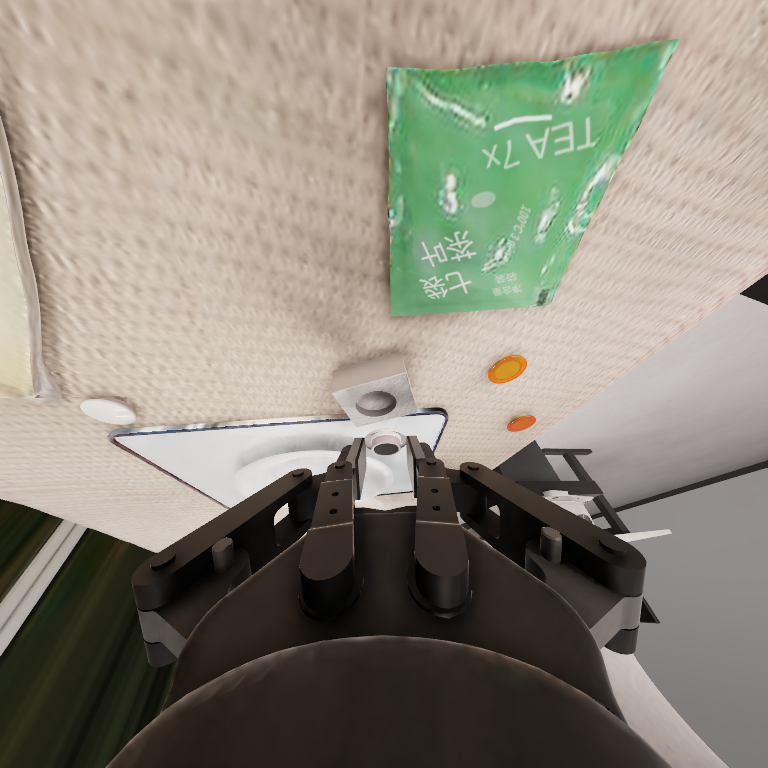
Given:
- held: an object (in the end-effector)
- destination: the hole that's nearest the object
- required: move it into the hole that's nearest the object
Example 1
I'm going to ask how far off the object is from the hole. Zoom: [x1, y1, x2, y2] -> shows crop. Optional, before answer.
[330, 370, 430, 470]
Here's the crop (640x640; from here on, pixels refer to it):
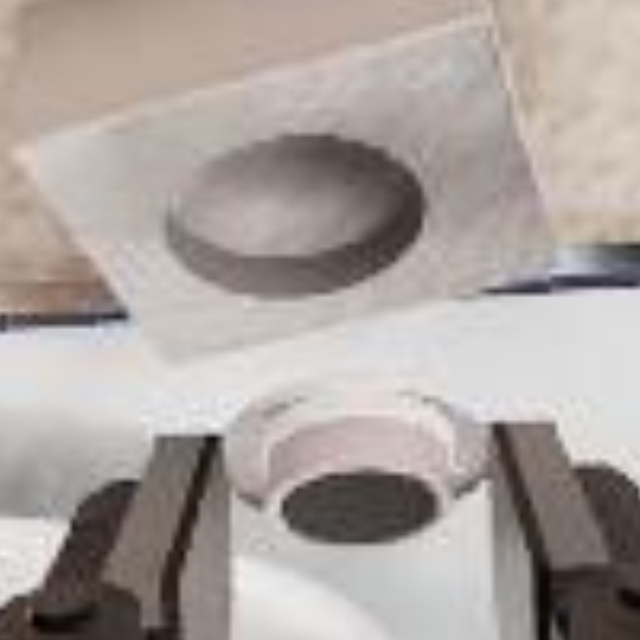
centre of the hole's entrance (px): (295, 222)
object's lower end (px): (355, 416)
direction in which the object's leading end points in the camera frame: [-0.04, -0.73, 0.68]
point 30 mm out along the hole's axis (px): (318, 457)
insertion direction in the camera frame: [-0.10, -0.73, 0.68]
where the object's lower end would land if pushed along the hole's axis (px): (334, 247)

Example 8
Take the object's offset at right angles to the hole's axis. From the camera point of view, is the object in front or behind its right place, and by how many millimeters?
Behind, 5.7 mm
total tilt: 4°
